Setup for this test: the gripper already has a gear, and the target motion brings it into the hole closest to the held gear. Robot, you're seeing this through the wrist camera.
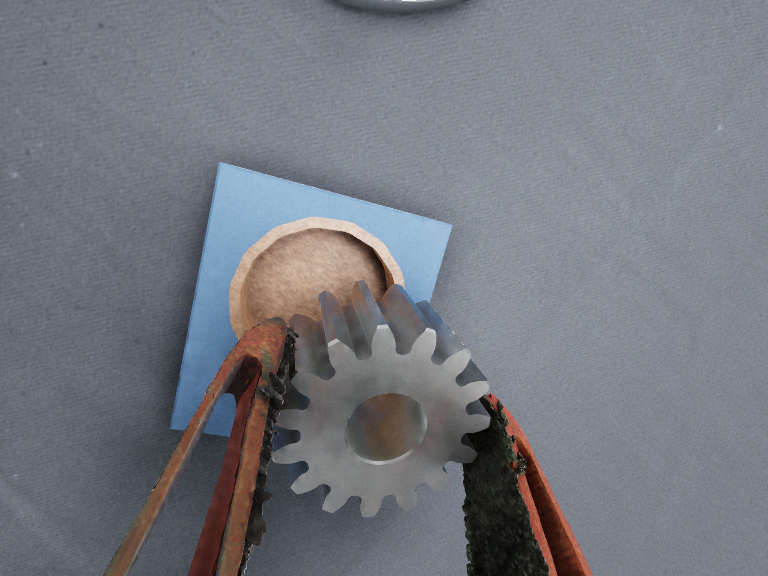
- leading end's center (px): (364, 363)
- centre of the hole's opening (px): (320, 306)
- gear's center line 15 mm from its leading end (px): (376, 398)
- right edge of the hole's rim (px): (396, 288)
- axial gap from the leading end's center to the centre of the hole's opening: 20.0 mm
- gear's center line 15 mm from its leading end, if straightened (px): (373, 392)
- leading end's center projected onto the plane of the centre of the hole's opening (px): (355, 335)
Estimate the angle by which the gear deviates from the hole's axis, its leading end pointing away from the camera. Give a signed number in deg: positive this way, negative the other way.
-6
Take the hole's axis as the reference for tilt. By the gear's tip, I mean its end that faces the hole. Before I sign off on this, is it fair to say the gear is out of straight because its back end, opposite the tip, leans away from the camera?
Yes
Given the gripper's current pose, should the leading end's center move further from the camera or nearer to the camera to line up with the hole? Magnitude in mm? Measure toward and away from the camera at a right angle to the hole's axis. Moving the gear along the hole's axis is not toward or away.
nearer, 10.7 mm
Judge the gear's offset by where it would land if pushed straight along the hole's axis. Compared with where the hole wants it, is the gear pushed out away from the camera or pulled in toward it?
Pushed out
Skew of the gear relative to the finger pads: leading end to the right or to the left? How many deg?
0 deg
